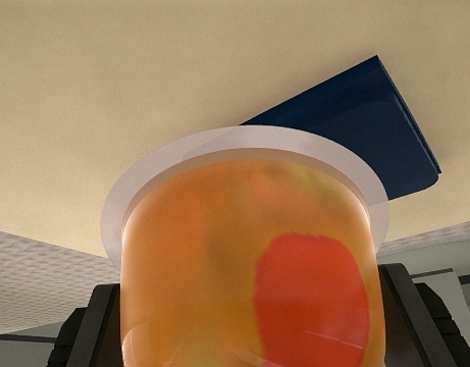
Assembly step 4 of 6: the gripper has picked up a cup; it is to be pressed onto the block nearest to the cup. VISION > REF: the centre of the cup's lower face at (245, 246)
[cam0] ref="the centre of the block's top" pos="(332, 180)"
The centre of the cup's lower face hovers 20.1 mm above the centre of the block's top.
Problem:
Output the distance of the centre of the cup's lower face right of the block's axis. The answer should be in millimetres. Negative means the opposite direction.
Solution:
-30.9
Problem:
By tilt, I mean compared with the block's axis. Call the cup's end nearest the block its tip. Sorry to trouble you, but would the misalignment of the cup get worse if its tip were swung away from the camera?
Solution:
Yes
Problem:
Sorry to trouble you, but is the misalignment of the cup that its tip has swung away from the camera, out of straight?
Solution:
Yes
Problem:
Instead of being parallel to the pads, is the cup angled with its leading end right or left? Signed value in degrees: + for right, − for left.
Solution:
0
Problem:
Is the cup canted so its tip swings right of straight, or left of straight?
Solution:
Left
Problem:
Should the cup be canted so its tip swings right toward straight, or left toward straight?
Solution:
Right
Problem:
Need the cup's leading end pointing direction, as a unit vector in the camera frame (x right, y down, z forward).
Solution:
[-0.05, -0.68, 0.73]
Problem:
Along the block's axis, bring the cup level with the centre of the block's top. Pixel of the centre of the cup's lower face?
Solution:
(241, 191)
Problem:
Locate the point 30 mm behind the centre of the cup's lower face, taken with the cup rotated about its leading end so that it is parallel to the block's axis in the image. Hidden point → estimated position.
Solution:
(250, 350)
